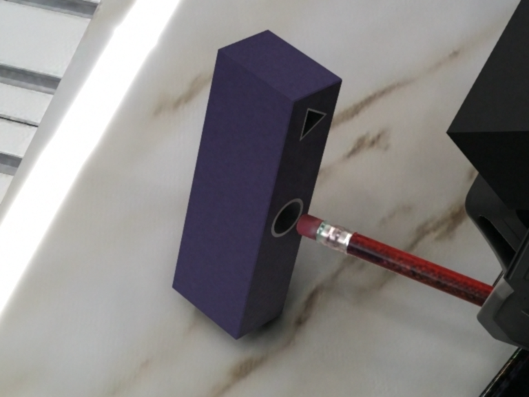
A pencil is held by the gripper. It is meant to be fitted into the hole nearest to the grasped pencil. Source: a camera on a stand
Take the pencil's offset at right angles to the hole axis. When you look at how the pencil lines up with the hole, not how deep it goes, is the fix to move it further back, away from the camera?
No

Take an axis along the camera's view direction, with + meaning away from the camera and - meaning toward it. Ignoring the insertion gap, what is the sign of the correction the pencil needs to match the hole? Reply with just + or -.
-

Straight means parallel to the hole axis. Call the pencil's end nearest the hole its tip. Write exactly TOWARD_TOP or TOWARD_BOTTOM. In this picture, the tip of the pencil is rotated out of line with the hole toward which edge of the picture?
TOWARD_BOTTOM

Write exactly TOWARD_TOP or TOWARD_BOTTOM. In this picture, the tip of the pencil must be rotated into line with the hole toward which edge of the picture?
TOWARD_TOP

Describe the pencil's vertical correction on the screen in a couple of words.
Move it down

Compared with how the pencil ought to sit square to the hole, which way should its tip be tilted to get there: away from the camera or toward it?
Away from the camera

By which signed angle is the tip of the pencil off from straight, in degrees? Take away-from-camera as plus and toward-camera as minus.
-4°

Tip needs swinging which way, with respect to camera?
Away from the camera.
